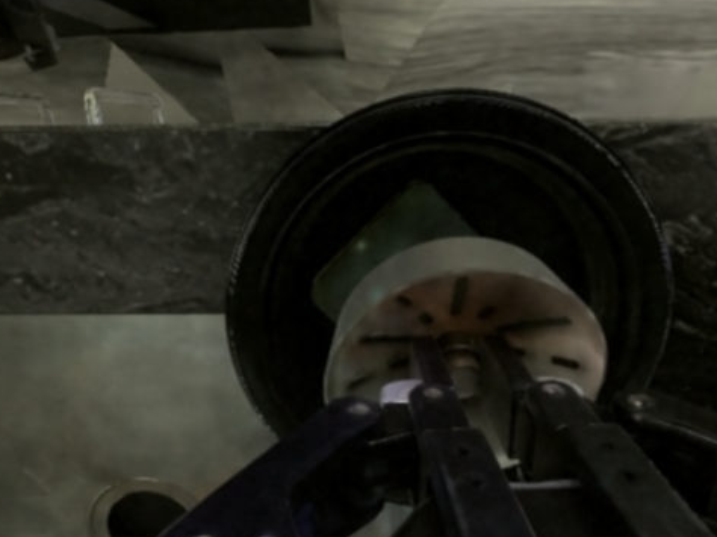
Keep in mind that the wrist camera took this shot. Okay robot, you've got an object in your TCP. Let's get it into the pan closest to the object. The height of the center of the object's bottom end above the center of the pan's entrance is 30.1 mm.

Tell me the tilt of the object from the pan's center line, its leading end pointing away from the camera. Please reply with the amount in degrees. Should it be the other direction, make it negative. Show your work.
If it were straight, the object would be seen about 24° from end-on
It's seen about 40° from end-on
Its tail end leans 40 - 24 = 16° farther from the camera, so its leading end points closer to the camera
Final answer: -16
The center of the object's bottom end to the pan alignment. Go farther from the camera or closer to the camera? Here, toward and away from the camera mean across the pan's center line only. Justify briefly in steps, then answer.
Leading end at (451, 341), pan at (446, 334)
Gap along the axis ≈ 30.1 mm
Pushed straight in, it lands at (441, 311)
Its miss has a component of 22.5 px closer to the camera
Scale that way ≈ 2.36 px/mm
Offset = 22.5 / 2.36 = 9.5 mm
Final answer: Farther
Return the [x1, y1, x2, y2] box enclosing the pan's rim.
[257, 130, 642, 492]
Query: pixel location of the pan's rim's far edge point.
(494, 485)
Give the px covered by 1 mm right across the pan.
2.5
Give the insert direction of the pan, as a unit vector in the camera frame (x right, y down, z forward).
[0.03, -0.36, 0.93]
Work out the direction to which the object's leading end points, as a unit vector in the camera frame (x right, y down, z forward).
[-0.03, -0.60, 0.80]
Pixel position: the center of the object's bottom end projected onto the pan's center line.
(456, 366)
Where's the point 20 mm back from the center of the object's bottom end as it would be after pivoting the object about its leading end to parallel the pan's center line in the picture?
(459, 366)
